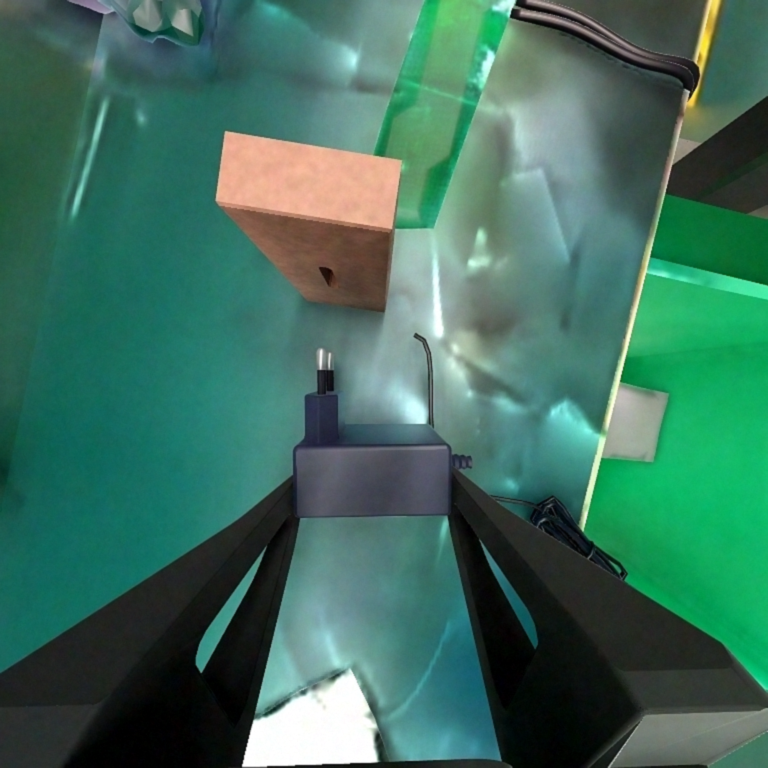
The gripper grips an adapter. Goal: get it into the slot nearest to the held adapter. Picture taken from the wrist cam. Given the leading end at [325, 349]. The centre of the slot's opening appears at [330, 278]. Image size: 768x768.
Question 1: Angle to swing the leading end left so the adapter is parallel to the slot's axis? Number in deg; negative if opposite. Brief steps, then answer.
Leading end at [325, 349]
50 mm back along its center line: [327, 461]
If it were straight, that would be at [309, 460]
The difference has a component of 17.3 px right
At about 2.28 px/mm, that's 17.3 / 2.28 = 7.6 mm
Its back end leans asin(7.6 / 50) = 9° that way, so its leading end points left
So: -9
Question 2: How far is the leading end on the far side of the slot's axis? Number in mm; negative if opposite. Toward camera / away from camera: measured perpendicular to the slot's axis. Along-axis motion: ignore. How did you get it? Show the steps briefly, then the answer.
Leading end at [325, 349], slot at [330, 278]
Gap along the axis ≈ 30.3 mm
Pushed straight in, it lands at [335, 281]
Its miss has a component of 1.4 px away from the camera
Scale that way ≈ 0.77 px/mm
Offset = 1.4 / 0.77 = 1.8 mm
So: 1.8
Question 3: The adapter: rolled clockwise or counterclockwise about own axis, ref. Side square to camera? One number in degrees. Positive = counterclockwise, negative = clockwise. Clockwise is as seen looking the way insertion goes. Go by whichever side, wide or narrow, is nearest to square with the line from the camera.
11
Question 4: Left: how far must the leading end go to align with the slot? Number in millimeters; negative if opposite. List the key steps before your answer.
Leading end at [325, 349], slot at [330, 278]
Gap along the axis ≈ 30.3 mm
Pushed straight in, it lands at [335, 281]
Its miss has a component of 5.8 px right
Scale that way ≈ 2.37 px/mm
Offset = 5.8 / 2.37 = 2.4 mm
So: 2.4
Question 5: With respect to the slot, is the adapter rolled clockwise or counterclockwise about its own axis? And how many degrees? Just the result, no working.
0 degrees
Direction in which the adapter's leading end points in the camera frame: [0.00, -1.00, -0.04]
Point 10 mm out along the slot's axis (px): [326, 301]
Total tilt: 9 degrees
